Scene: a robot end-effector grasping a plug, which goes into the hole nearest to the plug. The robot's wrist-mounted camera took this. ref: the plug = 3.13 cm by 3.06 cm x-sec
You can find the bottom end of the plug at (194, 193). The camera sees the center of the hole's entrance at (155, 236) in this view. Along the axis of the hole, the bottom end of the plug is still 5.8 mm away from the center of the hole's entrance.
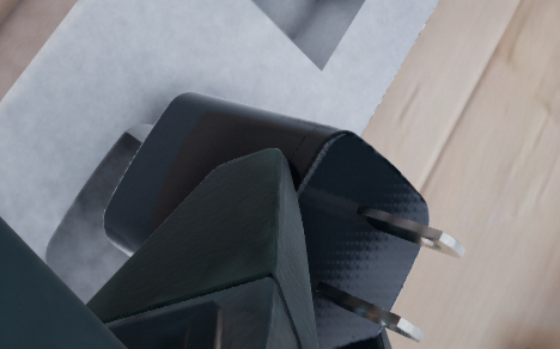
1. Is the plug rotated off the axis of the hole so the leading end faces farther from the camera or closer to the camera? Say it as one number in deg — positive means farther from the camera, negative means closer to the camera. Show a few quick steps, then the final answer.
Leading end at (194, 193)
50 mm back along its center line: (412, 279)
If it were straight, that would be at (387, 228)
The difference has a component of 39.7 px farther from the camera
At about 5.36 px/mm, that's 39.7 / 5.36 = 7.4 mm
Its tail end leans asin(7.4 / 50) = 9° that way, so its leading end points closer to the camera
=> -9
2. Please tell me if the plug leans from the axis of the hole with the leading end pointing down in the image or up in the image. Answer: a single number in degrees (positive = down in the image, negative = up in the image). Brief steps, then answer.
Leading end at (194, 193)
50 mm back along its center line: (412, 279)
If it were straight, that would be at (387, 228)
The difference has a component of 43.6 px down in the image
At about 7.5 px/mm, that's 43.6 / 7.5 = 5.8 mm
Its tail end leans asin(5.8 / 50) = 7° that way, so its leading end points up in the image
=> -7
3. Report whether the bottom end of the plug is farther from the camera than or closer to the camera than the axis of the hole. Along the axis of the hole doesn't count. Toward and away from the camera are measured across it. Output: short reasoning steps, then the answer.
Leading end at (194, 193), hole at (155, 236)
Gap along the axis ≈ 5.8 mm
Pushed straight in, it lands at (178, 190)
Its miss has a component of 11.7 px farther from the camera
Scale that way ≈ 4.83 px/mm
Offset = 11.7 / 4.83 = 2.4 mm
=> farther
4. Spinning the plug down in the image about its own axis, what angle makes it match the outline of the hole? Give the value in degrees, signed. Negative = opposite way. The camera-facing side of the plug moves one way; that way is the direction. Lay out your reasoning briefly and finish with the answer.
Across its leading end, its midline runs from (149, 269) to (237, 121)
Matched to the hole, that would run from (145, 266) to (241, 125)
So it's rolled about 5° down in the image
=> -5
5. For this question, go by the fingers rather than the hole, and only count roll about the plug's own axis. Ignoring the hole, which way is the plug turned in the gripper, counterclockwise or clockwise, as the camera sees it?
It's turned counterclockwise in the gripper.
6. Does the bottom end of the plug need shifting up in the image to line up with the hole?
no
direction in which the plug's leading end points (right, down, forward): [-0.67, -0.17, 0.72]
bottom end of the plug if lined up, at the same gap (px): (170, 241)
